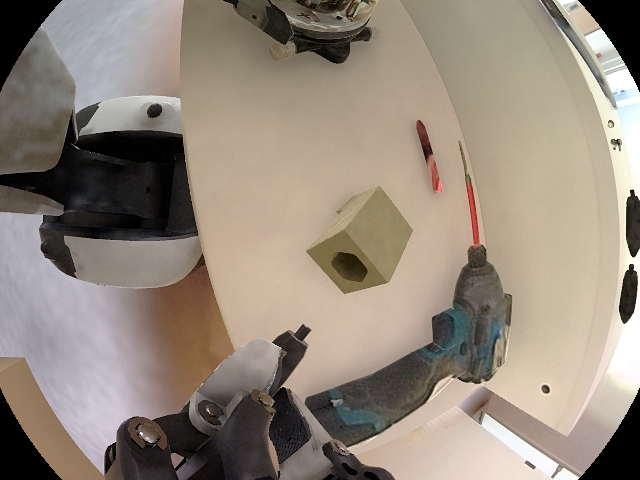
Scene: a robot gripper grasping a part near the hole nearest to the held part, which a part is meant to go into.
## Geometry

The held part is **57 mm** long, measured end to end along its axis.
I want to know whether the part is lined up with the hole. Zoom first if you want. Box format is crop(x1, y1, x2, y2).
crop(260, 200, 420, 360)
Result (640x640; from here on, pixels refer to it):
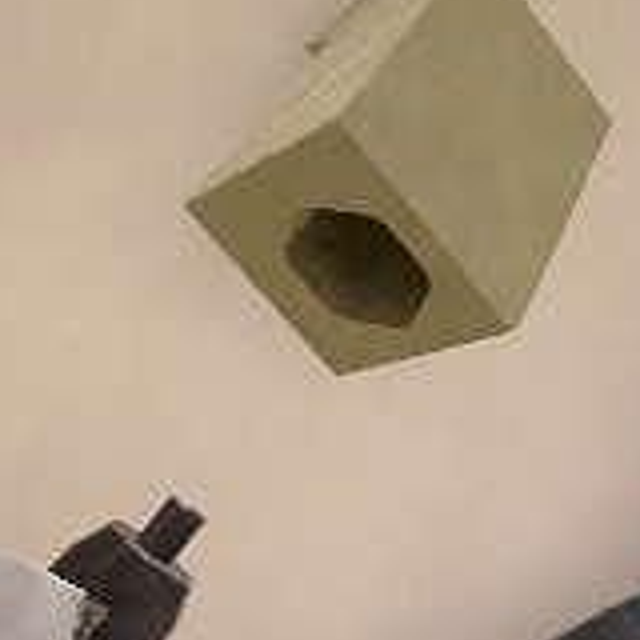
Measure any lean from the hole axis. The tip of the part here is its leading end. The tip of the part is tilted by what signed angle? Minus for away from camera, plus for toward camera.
+28°
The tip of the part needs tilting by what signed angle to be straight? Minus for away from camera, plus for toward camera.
-28°
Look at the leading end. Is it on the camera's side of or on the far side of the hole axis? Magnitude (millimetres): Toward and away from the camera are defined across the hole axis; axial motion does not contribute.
10.6 mm to the far side
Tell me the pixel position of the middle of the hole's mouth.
(355, 269)
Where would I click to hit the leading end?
(189, 507)
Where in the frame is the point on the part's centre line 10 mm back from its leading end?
(137, 570)
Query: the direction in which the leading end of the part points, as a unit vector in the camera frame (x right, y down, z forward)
[0.61, -0.77, 0.18]
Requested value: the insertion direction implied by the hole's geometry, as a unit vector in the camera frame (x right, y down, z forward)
[0.52, -0.58, 0.62]
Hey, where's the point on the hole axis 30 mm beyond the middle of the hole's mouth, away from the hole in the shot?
(232, 445)
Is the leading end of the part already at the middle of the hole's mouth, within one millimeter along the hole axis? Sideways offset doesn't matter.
No
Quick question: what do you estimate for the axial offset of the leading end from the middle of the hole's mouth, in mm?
35.0
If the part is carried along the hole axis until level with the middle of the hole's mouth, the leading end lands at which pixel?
(329, 309)
